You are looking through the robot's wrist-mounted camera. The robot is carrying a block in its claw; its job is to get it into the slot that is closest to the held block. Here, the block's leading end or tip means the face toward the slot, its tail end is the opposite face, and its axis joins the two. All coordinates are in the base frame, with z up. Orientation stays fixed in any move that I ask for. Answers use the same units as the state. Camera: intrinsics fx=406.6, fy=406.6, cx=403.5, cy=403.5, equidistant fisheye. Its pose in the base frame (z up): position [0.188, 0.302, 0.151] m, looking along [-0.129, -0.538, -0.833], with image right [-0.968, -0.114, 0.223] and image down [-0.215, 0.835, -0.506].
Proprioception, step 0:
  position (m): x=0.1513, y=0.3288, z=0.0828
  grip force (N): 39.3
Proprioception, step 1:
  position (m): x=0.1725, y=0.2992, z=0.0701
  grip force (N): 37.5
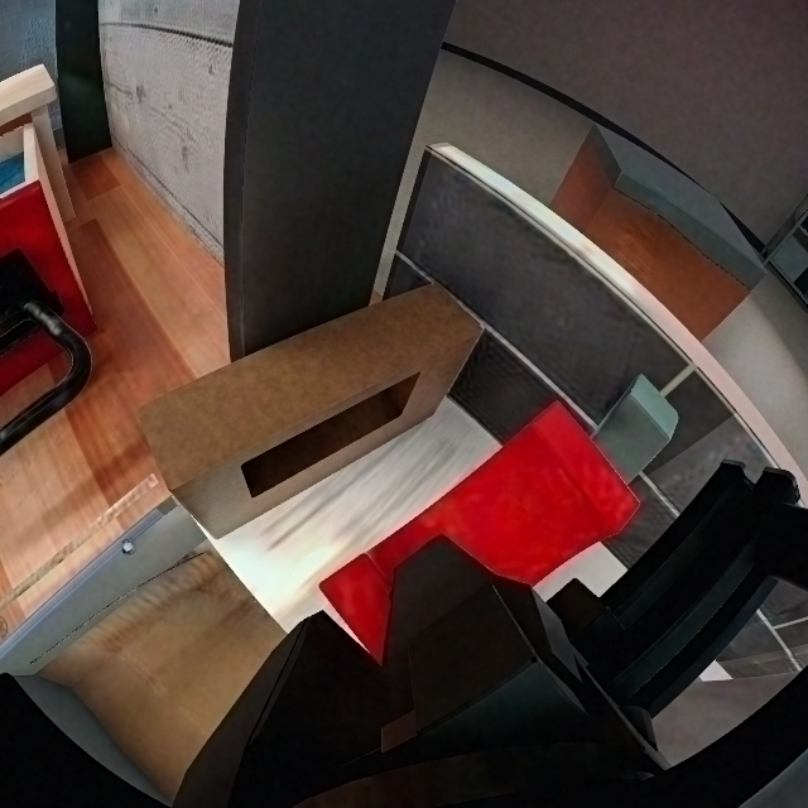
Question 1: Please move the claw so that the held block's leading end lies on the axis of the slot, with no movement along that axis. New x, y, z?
x=0.1721, y=0.2988, z=0.0352

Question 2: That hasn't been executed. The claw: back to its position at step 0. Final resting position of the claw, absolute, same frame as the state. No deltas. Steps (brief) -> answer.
Now at x=0.1725, y=0.2992, z=0.0701
Move by x=-0.0212, y=0.0296, z=0.0127
x: 0.1725 - 0.0212 = 0.1513
y: 0.2992 + 0.0296 = 0.3288
z: 0.0701 + 0.0127 = 0.0828
Final answer: x=0.1513, y=0.3288, z=0.0828
